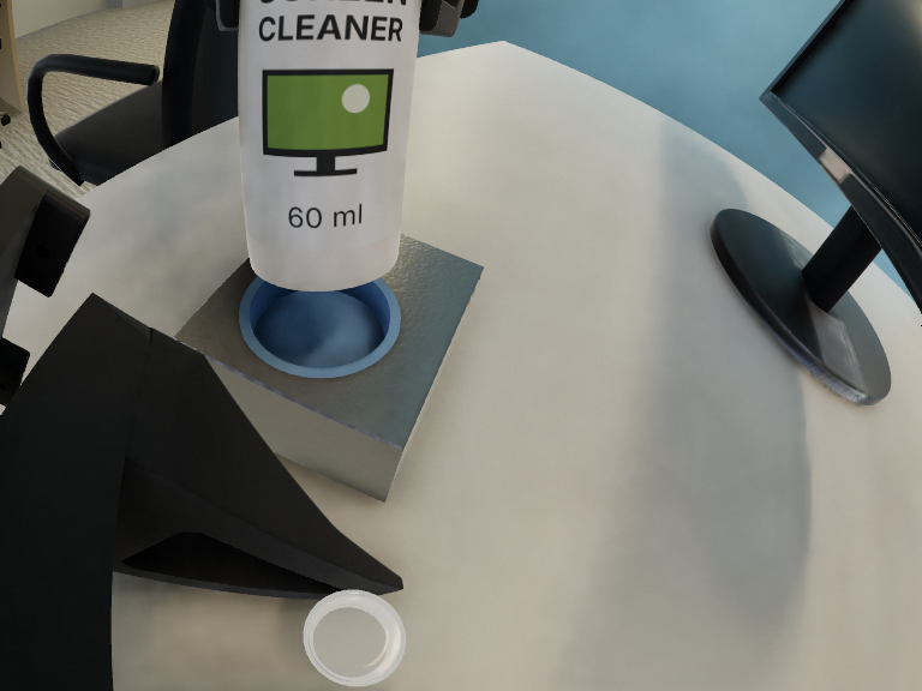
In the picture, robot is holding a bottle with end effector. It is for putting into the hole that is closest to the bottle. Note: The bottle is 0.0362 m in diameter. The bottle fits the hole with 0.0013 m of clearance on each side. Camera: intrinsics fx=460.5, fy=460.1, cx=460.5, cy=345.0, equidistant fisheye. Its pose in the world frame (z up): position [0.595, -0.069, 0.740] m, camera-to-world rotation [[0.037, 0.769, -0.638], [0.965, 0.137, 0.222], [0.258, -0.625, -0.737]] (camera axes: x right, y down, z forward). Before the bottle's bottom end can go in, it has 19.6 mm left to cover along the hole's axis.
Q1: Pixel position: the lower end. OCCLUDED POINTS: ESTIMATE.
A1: (324, 254)
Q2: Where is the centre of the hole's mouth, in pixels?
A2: (320, 309)
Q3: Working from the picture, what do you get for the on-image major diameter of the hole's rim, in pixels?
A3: 141 px
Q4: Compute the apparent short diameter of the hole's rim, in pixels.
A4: 105 px
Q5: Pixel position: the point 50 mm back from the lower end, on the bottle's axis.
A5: (328, 38)
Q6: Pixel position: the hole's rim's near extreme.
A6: (318, 368)
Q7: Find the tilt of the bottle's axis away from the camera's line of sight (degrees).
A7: 62.8 degrees
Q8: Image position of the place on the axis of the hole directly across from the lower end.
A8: (323, 254)
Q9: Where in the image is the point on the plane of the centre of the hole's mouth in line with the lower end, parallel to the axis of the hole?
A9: (320, 309)
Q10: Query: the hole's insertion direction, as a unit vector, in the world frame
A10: [0.00, 0.00, -1.00]
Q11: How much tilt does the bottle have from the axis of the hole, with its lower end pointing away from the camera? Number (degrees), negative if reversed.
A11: -12.8
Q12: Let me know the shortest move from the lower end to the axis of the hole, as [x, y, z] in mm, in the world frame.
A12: [0.0, -0.1, 0.0]
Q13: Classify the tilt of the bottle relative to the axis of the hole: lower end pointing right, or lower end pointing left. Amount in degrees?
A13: Right, 5.2 degrees
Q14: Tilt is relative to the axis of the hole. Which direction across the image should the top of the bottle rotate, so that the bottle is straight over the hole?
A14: Right
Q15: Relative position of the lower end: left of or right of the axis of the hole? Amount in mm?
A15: 0 mm
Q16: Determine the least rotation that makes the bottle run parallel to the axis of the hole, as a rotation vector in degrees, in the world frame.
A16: [-7, 12, 0]
